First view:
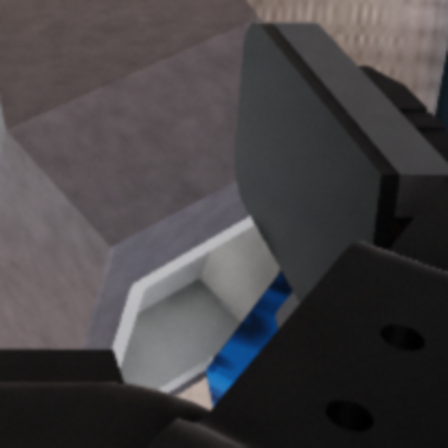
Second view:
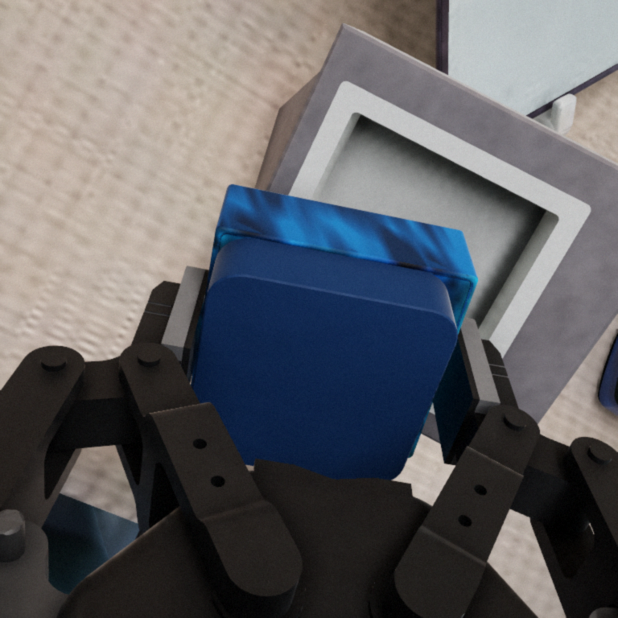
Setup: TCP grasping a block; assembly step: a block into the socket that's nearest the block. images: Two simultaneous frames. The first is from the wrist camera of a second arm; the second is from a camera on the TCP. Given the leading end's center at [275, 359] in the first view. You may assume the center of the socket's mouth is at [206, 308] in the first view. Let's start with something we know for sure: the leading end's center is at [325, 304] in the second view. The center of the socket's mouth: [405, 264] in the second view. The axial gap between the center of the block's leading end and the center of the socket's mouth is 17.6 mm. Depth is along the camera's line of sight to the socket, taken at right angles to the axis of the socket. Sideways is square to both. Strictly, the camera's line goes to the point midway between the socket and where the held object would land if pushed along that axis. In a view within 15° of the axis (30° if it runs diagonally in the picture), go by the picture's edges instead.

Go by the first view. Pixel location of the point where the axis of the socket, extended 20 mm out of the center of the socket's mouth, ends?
[254, 360]

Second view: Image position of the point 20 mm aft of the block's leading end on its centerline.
[325, 346]

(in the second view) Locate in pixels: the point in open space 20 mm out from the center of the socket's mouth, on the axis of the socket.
[400, 282]

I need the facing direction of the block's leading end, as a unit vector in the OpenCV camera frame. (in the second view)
[0.02, -0.57, 0.82]

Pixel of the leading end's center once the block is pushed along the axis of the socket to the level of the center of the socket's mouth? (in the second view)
[335, 287]

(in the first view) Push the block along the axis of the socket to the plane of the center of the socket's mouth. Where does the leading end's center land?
[234, 315]

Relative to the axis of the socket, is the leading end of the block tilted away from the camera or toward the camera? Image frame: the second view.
toward

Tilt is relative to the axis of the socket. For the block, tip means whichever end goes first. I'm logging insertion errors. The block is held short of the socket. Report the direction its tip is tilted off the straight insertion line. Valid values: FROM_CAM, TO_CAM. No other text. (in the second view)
TO_CAM

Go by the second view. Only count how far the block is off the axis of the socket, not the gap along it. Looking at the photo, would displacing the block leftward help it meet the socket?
No

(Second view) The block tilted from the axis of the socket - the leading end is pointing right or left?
left

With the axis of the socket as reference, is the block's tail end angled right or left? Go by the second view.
right

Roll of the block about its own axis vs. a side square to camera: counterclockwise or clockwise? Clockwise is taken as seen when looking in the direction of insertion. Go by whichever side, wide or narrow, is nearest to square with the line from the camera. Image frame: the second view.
clockwise

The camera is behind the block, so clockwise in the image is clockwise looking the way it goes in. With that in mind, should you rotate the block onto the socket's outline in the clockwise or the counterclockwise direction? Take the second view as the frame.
Rotate it in the clockwise direction.

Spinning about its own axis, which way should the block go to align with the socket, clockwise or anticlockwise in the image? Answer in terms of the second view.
It should go clockwise.

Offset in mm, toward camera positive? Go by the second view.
-16 mm

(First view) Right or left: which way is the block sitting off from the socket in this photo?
right

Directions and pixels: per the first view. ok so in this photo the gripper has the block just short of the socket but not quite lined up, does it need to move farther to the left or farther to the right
farther to the left

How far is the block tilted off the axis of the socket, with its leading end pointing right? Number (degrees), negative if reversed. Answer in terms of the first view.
-18
